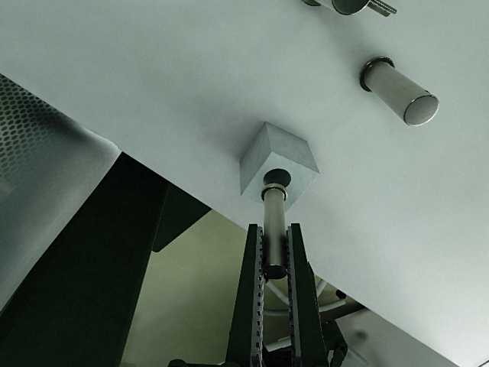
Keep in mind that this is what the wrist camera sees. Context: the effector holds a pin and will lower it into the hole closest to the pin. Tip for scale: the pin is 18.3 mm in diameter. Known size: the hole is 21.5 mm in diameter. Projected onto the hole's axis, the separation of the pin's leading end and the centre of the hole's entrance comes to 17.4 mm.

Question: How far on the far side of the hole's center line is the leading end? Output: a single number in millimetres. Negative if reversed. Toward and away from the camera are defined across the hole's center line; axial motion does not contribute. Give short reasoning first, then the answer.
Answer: Leading end at [273, 193], hole at [277, 179]
Gap along the axis ≈ 17.4 mm
Pushed straight in, it lands at [271, 177]
Its miss has a component of 3.1 px closer to the camera
Scale that way ≈ 1.02 px/mm
Offset = 3.1 / 1.02 = 3.0 mm
Answer: -3.0

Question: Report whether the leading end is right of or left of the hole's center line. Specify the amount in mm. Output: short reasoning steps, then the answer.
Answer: Leading end at [273, 193], hole at [277, 179]
Gap along the axis ≈ 17.4 mm
Pushed straight in, it lands at [271, 177]
Its miss has a component of 5.3 px left
Scale that way ≈ 1.33 px/mm
Offset = 5.3 / 1.33 = 4.0 mm
Answer: left, 4.0 mm

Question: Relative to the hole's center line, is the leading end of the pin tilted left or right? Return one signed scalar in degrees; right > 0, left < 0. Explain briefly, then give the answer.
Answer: Leading end at [273, 193]
50 mm back along its center line: [274, 250]
If it were straight, that would be at [284, 251]
The difference has a component of 9.1 px left
At about 1.77 px/mm, that's 9.1 / 1.77 = 5.1 mm
Its rear end leans asin(5.1 / 50) = 6° that way, so its leading end points right
Answer: +6

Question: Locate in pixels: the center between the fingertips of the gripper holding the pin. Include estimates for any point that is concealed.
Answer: [274, 241]

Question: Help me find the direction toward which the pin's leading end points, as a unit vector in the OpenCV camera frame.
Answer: [0.07, -0.62, 0.78]

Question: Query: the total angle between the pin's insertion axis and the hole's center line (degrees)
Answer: 6°
